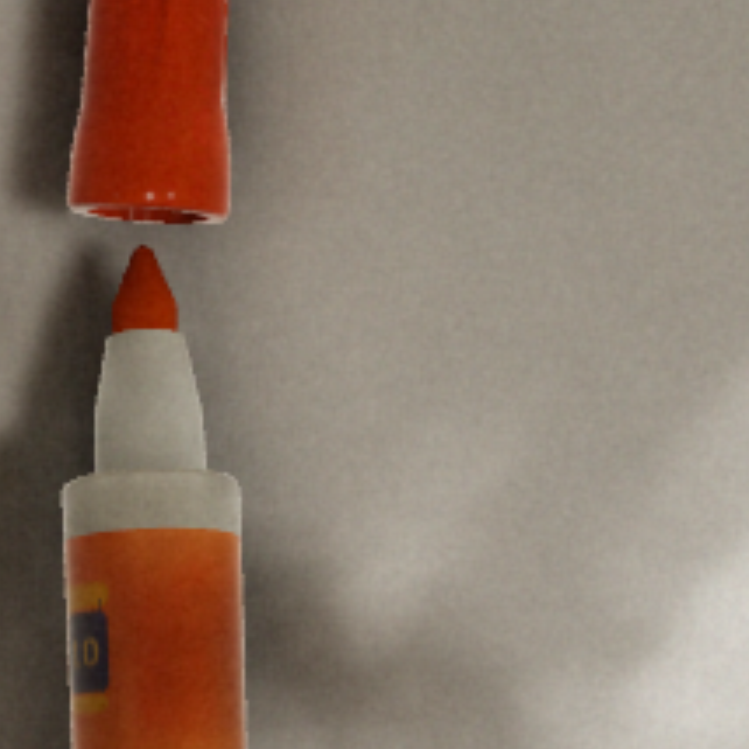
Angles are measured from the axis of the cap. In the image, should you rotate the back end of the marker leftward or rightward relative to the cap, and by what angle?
Leftward, 5.1°

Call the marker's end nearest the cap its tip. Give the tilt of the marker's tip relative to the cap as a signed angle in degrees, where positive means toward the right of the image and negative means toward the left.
-5.1°

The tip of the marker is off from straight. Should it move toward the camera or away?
toward

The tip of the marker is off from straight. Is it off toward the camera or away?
away
